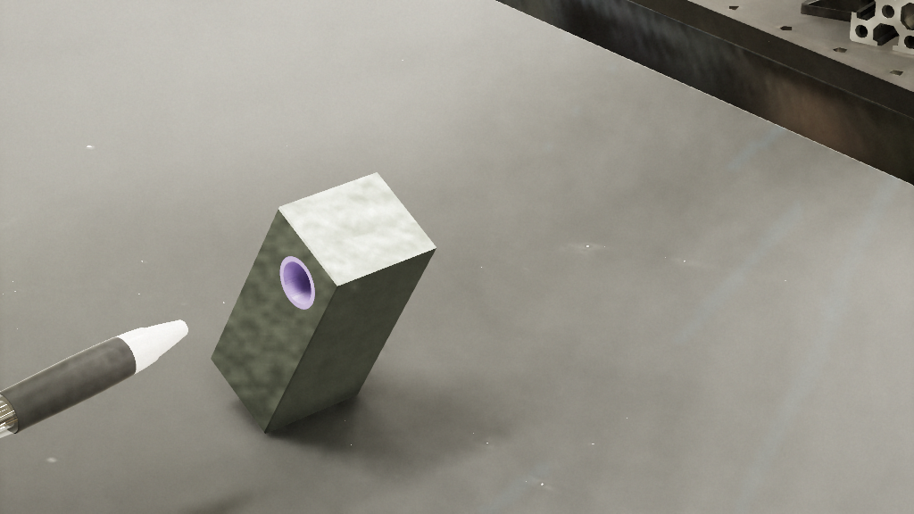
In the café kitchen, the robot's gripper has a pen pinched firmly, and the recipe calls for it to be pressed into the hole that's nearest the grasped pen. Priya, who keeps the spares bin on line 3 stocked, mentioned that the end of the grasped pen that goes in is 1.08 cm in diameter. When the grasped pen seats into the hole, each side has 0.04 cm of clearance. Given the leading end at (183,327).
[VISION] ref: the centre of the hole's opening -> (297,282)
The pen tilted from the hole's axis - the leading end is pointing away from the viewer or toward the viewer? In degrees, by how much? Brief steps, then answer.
Leading end at (183,327)
50 mm back along its center line: (17,408)
If it were straight, that would be at (13,391)
The difference has a component of 3.1 px away from the viewer
At about 1.88 px/mm, that's 3.1 / 1.88 = 1.6 mm
Its tail end leans asin(1.6 / 50) = 2° that way, so its leading end points toward the viewer
Answer: 2 deg toward
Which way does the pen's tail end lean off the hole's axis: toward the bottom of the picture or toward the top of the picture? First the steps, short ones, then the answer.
Leading end at (183,327)
50 mm back along its center line: (17,408)
If it were straight, that would be at (13,391)
The difference has a component of 16.6 px toward the bottom of the picture
At about 4.19 px/mm, that's 16.6 / 4.19 = 4.0 mm
Its tail end leans asin(4.0 / 50) = 5° that way, so its leading end points toward the top of the picture
Answer: down
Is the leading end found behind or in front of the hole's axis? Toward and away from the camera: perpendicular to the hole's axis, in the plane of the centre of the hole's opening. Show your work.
Leading end at (183,327), hole at (297,282)
Gap along the axis ≈ 33.3 mm
Pushed straight in, it lands at (287,287)
Its miss has a component of 10.6 px away from the viewer
Scale that way ≈ 2.12 px/mm
Offset = 10.6 / 2.12 = 5.0 mm
Answer: behind
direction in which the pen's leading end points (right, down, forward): [0.73, -0.37, 0.58]
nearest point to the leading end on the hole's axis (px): (192,322)
